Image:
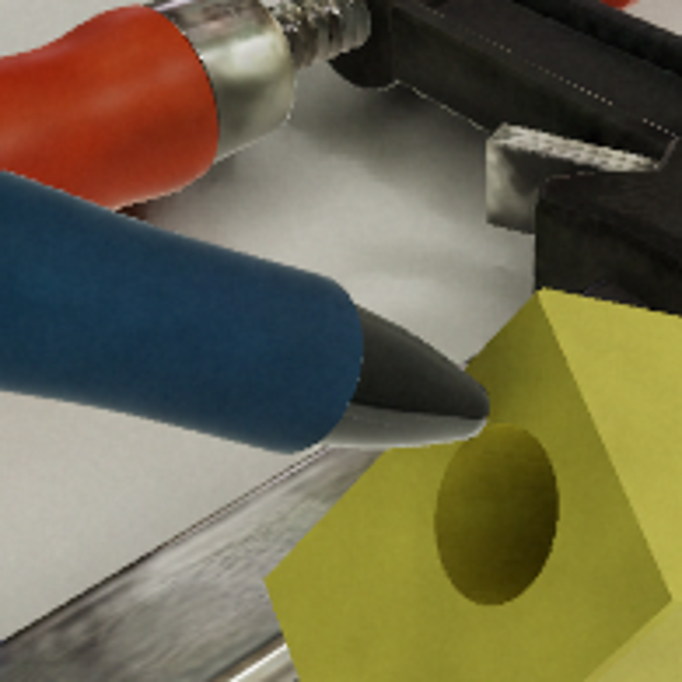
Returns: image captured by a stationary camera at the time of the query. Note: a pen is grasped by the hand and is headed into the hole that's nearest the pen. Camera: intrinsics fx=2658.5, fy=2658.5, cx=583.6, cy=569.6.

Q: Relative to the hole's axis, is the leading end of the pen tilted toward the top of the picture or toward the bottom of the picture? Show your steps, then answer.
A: Leading end at (470, 411)
30 mm back along its center line: (117, 313)
If it were straight, that would be at (90, 350)
The difference has a component of 39.6 px toward the top of the picture
At about 17.1 px/mm, that's 39.6 / 17.1 = 2.3 mm
Its rear end leans asin(2.3 / 30) = 4° that way, so its leading end points toward the bottom of the picture
Answer: Down
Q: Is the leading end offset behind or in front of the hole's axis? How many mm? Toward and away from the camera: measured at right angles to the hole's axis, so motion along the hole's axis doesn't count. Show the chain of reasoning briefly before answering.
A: Leading end at (470, 411), hole at (495, 514)
Gap along the axis ≈ 0.9 mm
Pushed straight in, it lands at (480, 412)
Its miss has a component of 29.1 px away from the viewer
Scale that way ≈ 9.98 px/mm
Offset = 29.1 / 9.98 = 2.9 mm
Answer: 2.9 mm behind
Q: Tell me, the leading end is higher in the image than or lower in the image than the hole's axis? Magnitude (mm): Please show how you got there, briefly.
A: Leading end at (470, 411), hole at (495, 514)
Gap along the axis ≈ 0.9 mm
Pushed straight in, it lands at (480, 412)
Its miss has a component of 98.4 px toward the top of the picture
Scale that way ≈ 15.03 px/mm
Offset = 98.4 / 15.03 = 6.5 mm
Answer: 6.5 mm higher
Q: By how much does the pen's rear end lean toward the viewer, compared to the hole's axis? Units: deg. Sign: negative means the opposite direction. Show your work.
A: Leading end at (470, 411)
30 mm back along its center line: (117, 313)
If it were straight, that would be at (90, 350)
The difference has a component of 20.2 px toward the viewer
At about 9.51 px/mm, that's 20.2 / 9.51 = 2.1 mm
Its rear end leans asin(2.1 / 30) = 4° that way, so its leading end points away from the viewer
Answer: 4
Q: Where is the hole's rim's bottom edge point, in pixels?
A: (482, 605)
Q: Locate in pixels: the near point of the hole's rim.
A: (557, 524)
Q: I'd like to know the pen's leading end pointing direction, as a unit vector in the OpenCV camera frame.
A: [0.65, 0.15, 0.74]
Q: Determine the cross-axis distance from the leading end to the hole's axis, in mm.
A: 7.2
